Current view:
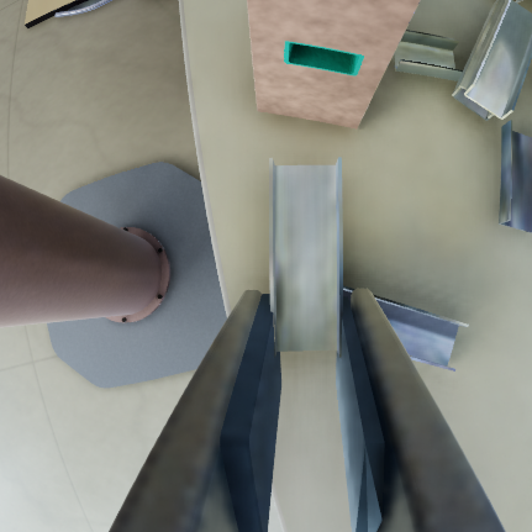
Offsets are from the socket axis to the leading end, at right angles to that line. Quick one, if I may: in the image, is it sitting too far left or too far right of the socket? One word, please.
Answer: right
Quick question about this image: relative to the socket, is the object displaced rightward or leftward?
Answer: It's displaced rightward.
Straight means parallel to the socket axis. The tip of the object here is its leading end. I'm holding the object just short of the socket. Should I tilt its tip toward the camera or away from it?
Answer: Away from the camera.
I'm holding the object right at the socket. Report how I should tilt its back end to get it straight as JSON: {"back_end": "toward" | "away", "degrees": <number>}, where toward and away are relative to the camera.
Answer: {"back_end": "toward", "degrees": 4.8}
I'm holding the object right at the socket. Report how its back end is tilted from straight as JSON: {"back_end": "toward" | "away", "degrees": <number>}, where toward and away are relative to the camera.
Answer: {"back_end": "away", "degrees": 4.8}
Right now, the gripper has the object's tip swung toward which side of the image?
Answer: Left
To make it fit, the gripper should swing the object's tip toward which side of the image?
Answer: Right
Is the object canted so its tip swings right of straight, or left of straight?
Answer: Left
